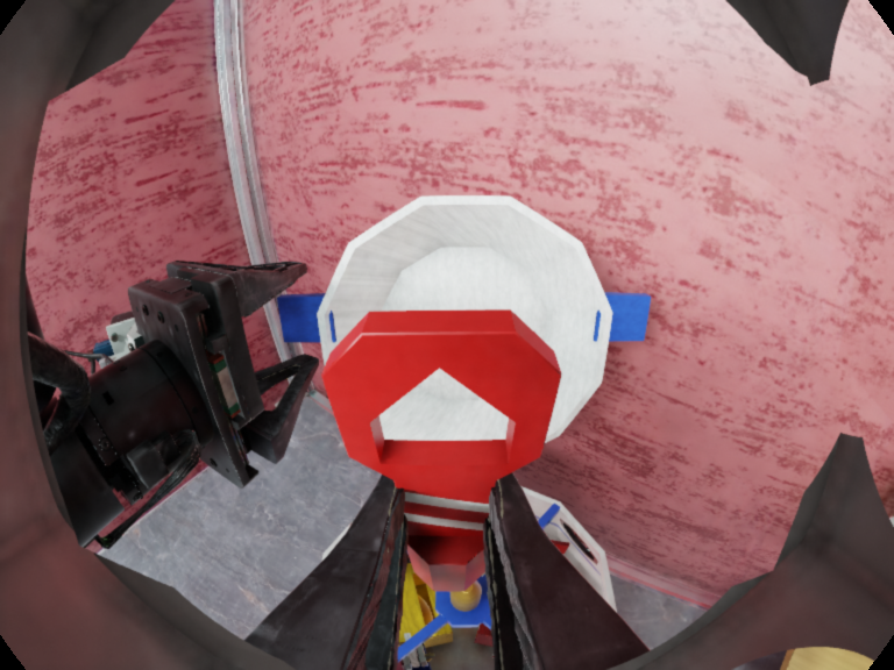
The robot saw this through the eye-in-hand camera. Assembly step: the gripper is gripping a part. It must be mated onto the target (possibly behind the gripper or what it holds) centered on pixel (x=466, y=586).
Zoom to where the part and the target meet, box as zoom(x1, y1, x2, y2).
zoom(400, 530, 520, 650)
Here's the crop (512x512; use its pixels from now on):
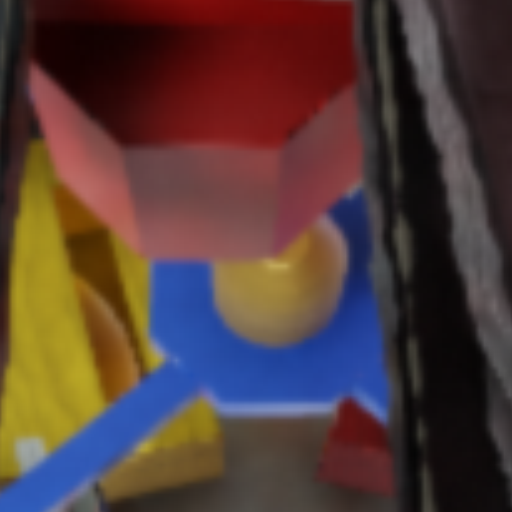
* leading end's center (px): x=210, y=126
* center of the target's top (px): x=281, y=240
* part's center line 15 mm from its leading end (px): x=206, y=66
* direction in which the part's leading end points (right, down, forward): [0.02, 0.81, 0.58]
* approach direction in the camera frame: [0.02, 0.82, 0.58]
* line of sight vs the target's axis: 16 deg
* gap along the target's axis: 59 mm
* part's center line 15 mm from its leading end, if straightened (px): x=207, y=65

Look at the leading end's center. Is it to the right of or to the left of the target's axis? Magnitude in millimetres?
8 mm left

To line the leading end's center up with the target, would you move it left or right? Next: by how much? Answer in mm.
8 mm right

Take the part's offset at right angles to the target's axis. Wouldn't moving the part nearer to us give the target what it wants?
No

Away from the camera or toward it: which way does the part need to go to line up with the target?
away
